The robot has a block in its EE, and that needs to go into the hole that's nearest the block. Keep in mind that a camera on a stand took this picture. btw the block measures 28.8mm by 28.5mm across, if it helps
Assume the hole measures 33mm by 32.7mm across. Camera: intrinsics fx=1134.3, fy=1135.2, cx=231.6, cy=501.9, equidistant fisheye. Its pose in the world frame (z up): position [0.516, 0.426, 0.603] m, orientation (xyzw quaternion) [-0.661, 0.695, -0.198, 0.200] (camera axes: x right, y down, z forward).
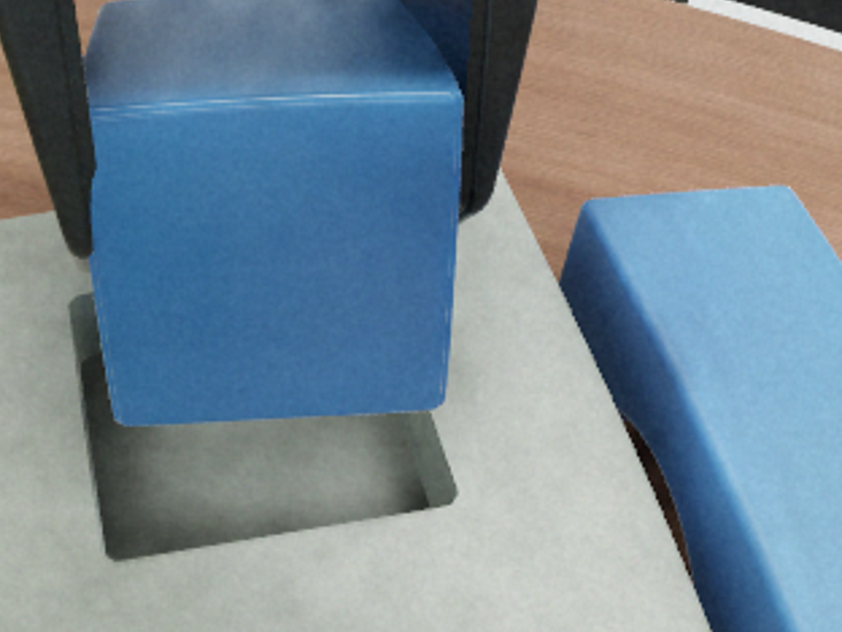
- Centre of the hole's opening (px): (251,391)
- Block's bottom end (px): (273,330)
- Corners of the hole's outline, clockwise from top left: (66,296), (372,252), (462,503), (102,563)
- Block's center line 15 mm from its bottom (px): (267,189)
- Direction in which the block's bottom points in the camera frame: [0.06, 0.74, 0.67]
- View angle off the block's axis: 56 degrees
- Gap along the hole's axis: 5 mm
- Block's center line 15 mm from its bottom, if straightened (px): (275,215)
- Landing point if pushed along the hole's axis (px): (272,367)

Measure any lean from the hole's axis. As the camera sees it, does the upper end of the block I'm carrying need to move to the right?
Yes

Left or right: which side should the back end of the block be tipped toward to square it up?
Right

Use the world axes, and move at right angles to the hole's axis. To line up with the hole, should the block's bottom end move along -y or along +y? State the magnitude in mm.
2 mm +y

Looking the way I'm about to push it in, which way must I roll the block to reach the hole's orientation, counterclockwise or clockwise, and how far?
Counterclockwise, 9°.

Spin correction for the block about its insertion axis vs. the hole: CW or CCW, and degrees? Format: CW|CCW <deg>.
CCW 9

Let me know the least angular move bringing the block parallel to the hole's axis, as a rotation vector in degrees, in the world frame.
[2, -15, 0]

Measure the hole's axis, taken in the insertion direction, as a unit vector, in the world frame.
[0.00, 0.00, -1.00]

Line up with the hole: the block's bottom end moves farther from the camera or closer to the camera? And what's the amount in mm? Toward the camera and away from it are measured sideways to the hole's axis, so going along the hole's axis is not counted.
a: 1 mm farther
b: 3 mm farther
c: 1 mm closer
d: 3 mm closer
d

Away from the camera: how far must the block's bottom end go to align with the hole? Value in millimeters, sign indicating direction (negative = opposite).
-3

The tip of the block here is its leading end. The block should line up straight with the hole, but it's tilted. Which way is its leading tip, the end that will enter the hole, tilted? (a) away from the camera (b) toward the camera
b

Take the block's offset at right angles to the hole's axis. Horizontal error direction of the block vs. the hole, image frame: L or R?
R

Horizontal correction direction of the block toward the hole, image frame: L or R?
L

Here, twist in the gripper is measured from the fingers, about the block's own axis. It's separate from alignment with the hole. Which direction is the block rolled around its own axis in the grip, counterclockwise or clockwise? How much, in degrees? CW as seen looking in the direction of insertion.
8 degrees clockwise

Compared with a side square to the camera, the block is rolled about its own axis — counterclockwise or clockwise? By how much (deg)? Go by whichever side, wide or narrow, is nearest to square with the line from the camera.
1 degree counterclockwise
